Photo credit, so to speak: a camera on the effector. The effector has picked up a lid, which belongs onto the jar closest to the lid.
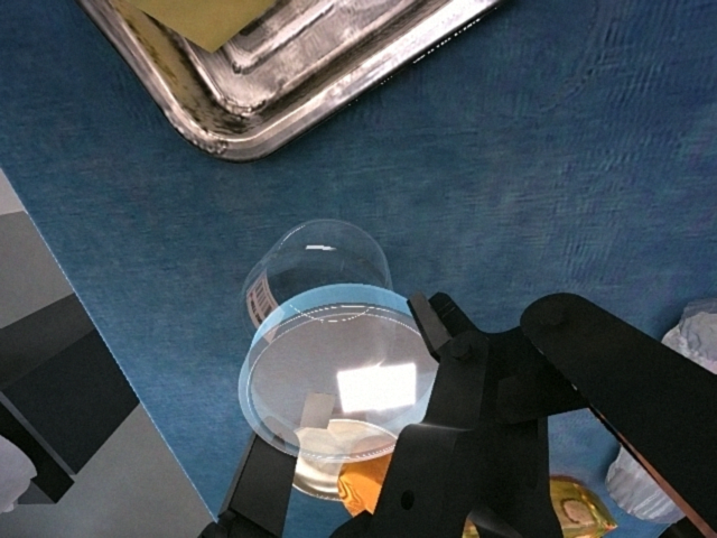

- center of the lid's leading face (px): [346, 368]
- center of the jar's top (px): [314, 335]
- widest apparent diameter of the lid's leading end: 191 px
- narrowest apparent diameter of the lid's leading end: 148 px
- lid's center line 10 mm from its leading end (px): [347, 386]
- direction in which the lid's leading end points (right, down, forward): [-0.08, -0.39, 0.92]
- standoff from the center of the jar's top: 14.7 mm
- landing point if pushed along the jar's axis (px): [348, 345]
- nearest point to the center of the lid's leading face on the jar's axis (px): [308, 357]
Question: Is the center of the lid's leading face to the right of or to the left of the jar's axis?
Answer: right
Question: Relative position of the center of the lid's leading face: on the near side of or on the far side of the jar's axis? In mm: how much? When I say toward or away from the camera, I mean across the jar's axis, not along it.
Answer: 2.8 mm to the far side
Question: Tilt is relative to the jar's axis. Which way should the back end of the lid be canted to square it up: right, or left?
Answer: It should be canted left.
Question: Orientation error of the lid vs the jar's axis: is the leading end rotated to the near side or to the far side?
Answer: far side
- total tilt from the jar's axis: 6°
